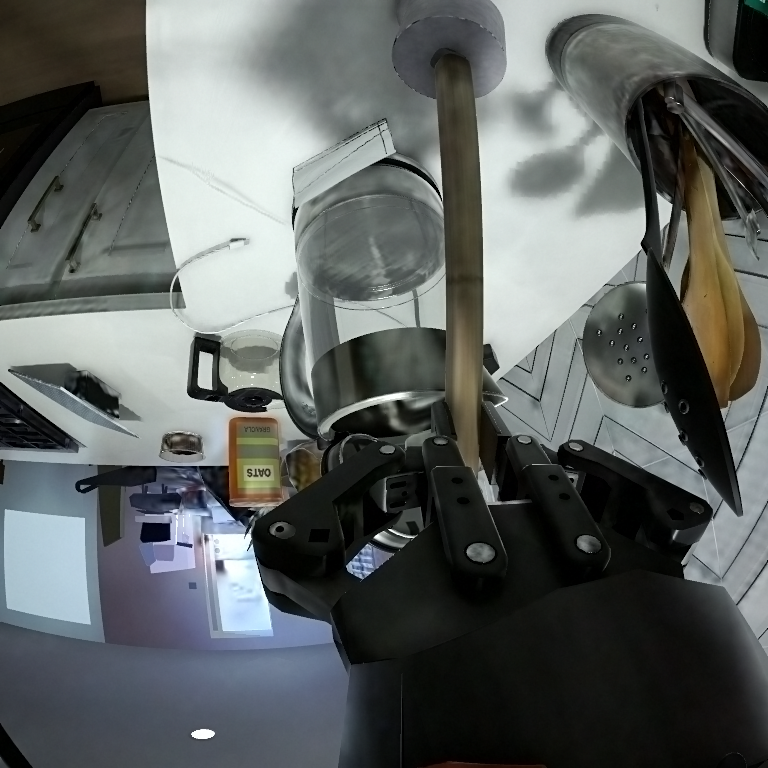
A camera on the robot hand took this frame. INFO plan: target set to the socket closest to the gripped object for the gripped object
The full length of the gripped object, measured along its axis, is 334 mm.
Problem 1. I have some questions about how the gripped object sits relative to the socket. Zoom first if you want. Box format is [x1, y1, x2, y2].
[410, 30, 530, 150]
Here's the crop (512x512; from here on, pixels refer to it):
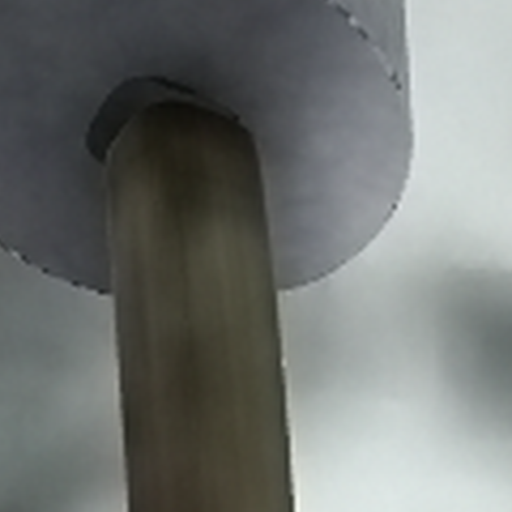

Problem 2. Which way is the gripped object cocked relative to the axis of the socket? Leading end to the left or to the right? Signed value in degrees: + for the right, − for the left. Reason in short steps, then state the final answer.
Leading end at (180, 138)
50 mm back along its center line: (201, 395)
If it were straight, that would be at (152, 350)
The difference has a component of 56.2 px to the right
At about 8.37 px/mm, that's 56.2 / 8.37 = 6.7 mm
Its back end leans asin(6.7 / 50) = 8° that way, so its leading end points to the left
Answer: -8

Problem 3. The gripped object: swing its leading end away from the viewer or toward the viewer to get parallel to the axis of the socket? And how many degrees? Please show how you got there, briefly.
If it were straight, the gripped object would be seen about 33° from end-on
It's seen about 42° from end-on
Its back end leans 42 - 33 = 9° away from the viewer, so its leading end points toward the viewer
Answer: Away, 9°
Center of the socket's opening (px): (165, 137)
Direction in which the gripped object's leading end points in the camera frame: [0.03, -1.00, -0.02]
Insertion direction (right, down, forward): [0.17, -0.98, 0.12]
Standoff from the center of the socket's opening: 3.3 mm
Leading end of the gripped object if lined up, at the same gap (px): (163, 148)
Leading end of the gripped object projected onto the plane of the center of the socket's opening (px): (181, 126)
